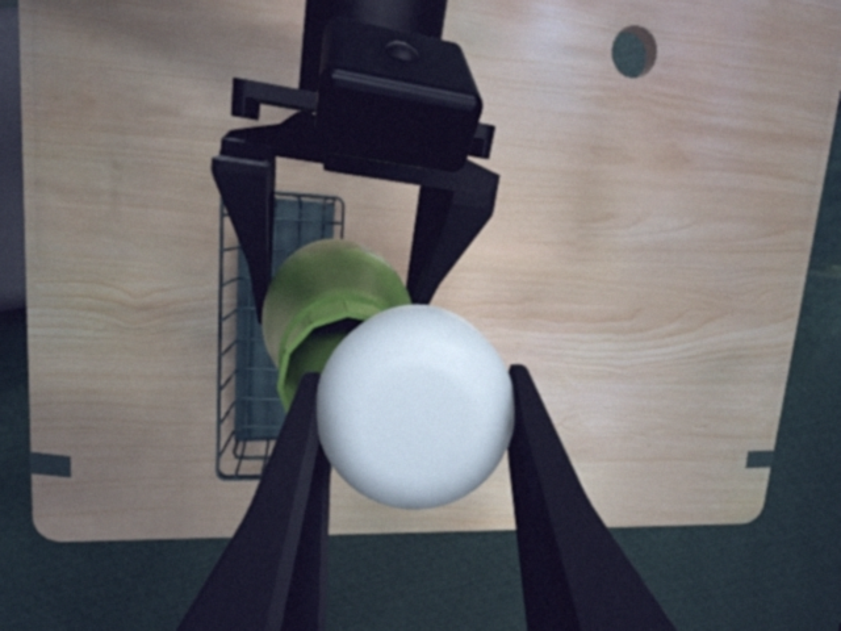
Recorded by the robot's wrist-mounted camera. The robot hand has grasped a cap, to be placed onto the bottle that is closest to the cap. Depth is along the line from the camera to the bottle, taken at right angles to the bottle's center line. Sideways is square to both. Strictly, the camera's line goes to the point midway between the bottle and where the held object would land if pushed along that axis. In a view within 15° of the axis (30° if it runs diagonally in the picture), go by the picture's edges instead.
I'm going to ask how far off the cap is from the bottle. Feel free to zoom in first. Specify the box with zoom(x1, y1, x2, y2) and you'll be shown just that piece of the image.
zoom(270, 200, 650, 580)
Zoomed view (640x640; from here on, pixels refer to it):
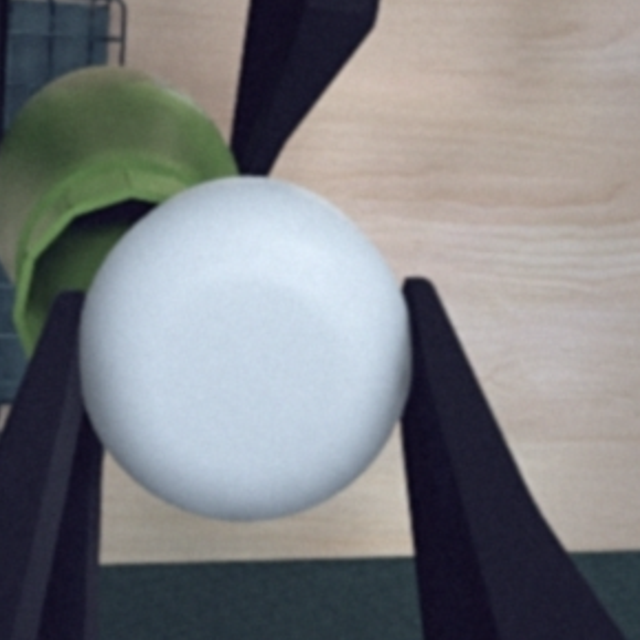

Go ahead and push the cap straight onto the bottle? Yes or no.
No. Swing the cap's back end 8 degrees to the right and 8 degrees away from the viewer, pivoting on its leading end. Shift the cap 15 mm to the left and 6 mm toward the viewer. Then push it straight on.

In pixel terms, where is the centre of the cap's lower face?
(246, 321)

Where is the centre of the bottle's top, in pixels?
(136, 308)

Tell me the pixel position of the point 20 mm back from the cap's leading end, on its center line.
(246, 354)

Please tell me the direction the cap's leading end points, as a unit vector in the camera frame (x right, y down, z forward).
[-0.01, -0.08, 1.00]

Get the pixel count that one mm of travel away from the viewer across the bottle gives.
6.2

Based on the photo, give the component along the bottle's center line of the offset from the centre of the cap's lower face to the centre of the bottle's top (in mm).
9

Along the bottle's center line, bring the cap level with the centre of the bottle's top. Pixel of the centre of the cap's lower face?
(236, 304)

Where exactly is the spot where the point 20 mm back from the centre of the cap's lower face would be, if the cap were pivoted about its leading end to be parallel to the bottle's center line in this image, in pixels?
(273, 366)
